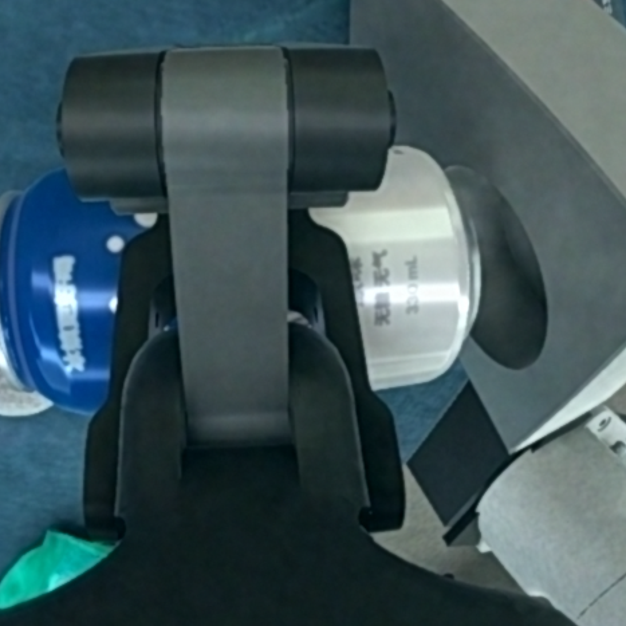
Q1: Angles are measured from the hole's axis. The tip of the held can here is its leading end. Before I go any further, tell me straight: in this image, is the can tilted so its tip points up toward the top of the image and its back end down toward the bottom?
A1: No
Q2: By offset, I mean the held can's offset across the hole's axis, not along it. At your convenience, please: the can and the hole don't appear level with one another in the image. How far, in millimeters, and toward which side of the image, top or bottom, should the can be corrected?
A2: Toward the bottom, 7.0 mm
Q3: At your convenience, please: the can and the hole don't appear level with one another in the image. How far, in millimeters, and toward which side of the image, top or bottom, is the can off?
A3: Toward the top, 7.0 mm
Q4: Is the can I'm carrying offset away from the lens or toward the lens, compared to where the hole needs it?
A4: It's offset toward the lens.
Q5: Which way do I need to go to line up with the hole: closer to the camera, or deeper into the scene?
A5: Deeper into the scene.
